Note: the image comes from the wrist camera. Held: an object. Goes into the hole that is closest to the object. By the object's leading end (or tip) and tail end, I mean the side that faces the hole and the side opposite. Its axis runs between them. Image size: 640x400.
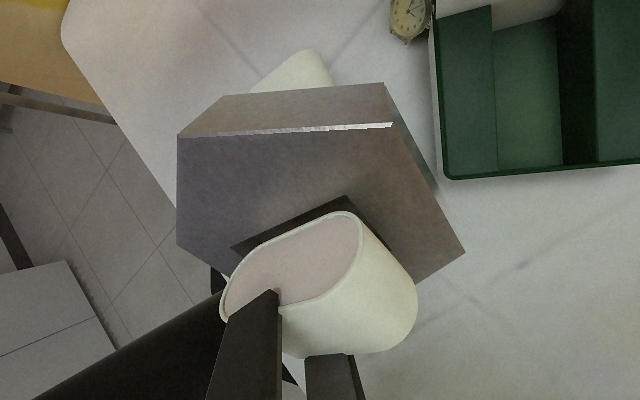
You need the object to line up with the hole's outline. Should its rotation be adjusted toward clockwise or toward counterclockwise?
It should be adjusted toward clockwise.
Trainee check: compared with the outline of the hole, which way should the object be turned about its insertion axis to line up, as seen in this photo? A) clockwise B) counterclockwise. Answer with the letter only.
A
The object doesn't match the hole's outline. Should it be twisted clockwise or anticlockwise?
clockwise
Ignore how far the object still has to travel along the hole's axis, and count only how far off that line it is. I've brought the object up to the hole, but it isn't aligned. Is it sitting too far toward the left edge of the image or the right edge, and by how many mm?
The right edge, 7.2 mm
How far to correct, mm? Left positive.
7.2 mm
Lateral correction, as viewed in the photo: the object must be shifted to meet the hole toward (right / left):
Left
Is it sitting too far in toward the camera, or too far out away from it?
Too far in toward the camera
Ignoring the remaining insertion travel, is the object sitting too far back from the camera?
No.
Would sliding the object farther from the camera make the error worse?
No
